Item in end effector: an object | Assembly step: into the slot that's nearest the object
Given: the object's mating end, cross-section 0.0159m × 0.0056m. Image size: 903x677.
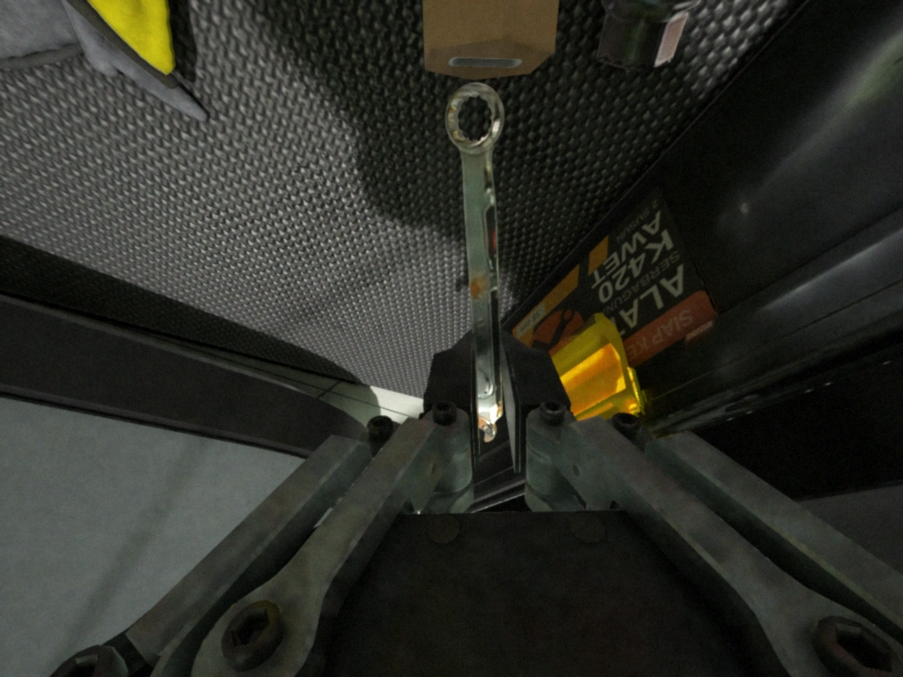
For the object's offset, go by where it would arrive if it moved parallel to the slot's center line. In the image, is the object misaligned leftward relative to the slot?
Yes
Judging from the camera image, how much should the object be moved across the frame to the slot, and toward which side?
3 mm toward the right
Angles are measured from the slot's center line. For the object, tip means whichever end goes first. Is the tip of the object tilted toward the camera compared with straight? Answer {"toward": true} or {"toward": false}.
{"toward": true}
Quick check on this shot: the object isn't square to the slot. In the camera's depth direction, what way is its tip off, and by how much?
Toward the camera, 7°
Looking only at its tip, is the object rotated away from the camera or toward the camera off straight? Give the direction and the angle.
Toward the camera, 7°
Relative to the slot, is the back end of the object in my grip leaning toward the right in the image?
Yes
